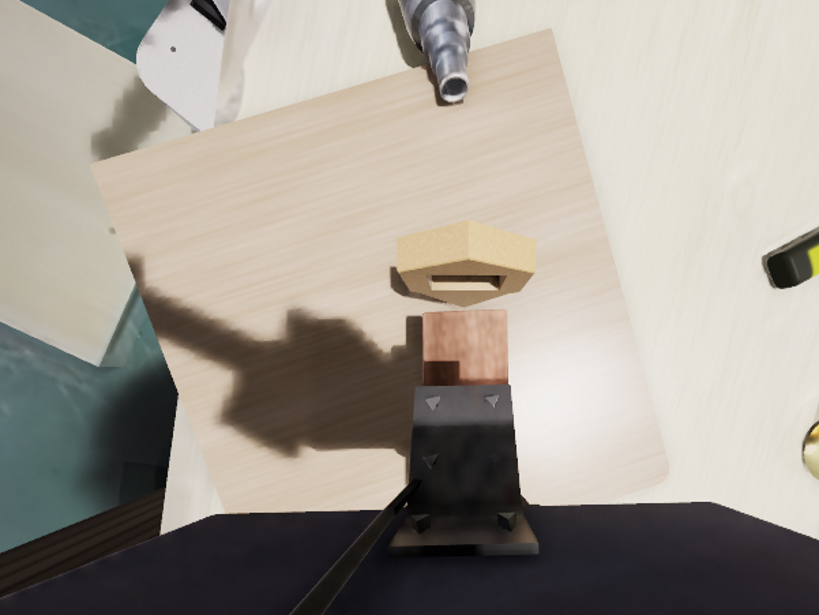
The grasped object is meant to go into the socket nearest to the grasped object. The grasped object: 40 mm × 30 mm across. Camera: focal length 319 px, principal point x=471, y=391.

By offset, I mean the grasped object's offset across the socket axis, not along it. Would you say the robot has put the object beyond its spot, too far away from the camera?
No
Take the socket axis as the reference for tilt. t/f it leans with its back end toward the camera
true
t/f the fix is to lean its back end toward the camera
false
